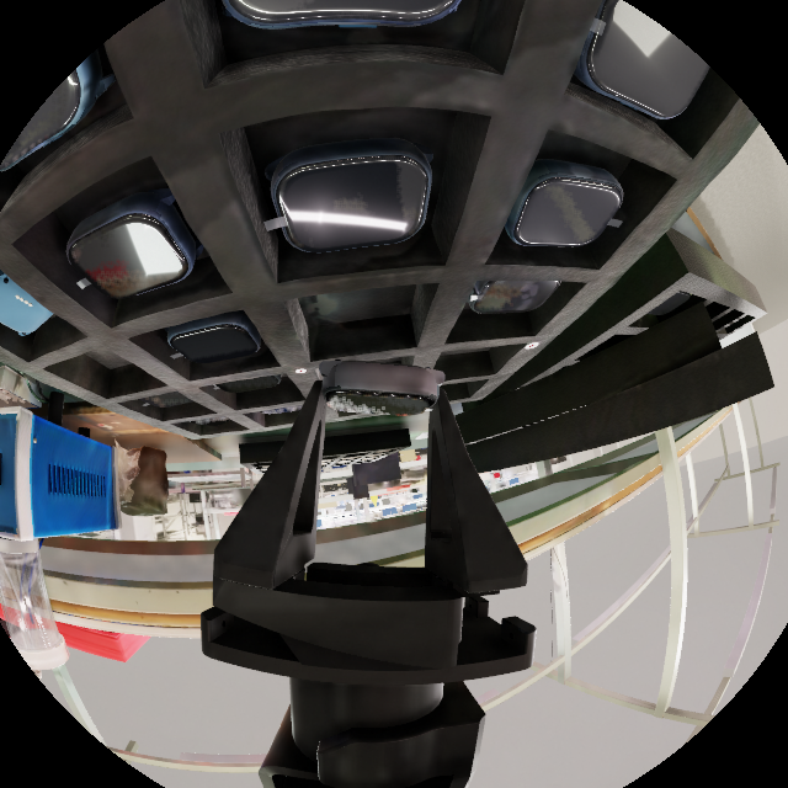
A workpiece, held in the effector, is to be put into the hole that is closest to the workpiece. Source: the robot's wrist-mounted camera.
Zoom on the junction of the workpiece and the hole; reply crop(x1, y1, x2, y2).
crop(200, 240, 520, 560)
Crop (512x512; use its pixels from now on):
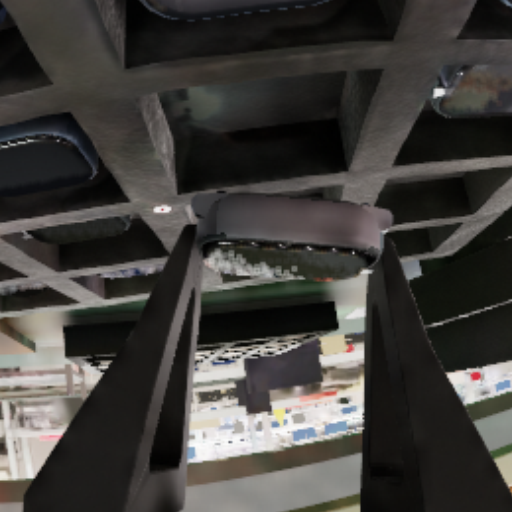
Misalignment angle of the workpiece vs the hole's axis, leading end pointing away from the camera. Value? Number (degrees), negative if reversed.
0
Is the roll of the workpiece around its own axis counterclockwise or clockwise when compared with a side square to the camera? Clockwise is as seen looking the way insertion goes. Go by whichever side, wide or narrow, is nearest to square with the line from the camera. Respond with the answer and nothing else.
Clockwise
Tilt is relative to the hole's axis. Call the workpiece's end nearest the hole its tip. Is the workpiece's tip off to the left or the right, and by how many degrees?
The right, 12°
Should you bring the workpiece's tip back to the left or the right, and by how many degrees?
The left, 12°
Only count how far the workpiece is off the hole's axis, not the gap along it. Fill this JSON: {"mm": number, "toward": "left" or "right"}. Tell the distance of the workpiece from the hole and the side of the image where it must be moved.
{"mm": 4.4, "toward": "left"}
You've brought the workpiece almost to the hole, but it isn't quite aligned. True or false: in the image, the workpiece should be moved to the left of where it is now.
True
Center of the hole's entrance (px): (261,139)
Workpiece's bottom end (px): (289,212)
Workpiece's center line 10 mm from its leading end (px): (287,249)
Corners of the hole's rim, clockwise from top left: (132,95), (384,67), (348,172), (175,194)
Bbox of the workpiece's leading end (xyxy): [212, 183, 377, 235]
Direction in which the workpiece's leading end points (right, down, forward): [0.04, -0.96, 0.27]
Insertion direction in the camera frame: [-0.16, -0.95, 0.27]
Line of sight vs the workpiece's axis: 71°
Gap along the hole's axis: 22.4 mm
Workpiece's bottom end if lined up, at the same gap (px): (272,215)
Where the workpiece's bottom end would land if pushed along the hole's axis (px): (277,137)
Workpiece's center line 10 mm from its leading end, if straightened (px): (295,249)
